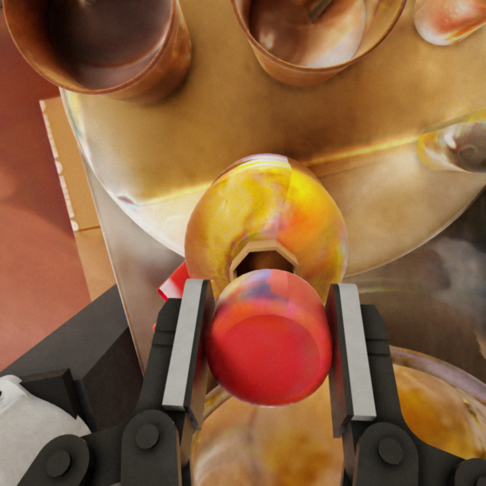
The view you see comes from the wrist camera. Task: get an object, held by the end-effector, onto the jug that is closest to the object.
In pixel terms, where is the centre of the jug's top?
(265, 281)
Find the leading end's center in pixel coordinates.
(269, 318)
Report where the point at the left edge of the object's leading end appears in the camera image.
(214, 317)
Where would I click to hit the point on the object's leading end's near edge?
(269, 267)
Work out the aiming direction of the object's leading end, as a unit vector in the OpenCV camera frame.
[0.07, -0.33, 0.94]
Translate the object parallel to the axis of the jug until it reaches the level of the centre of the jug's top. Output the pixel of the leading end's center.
(268, 287)
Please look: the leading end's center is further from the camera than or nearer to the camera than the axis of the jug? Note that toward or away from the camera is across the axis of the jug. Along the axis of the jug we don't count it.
further
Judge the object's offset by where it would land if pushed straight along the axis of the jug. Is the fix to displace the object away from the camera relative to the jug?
No
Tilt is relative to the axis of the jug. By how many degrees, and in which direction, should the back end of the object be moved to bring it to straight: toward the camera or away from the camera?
9°, toward the camera
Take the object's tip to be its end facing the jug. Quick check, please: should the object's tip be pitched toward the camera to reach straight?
No
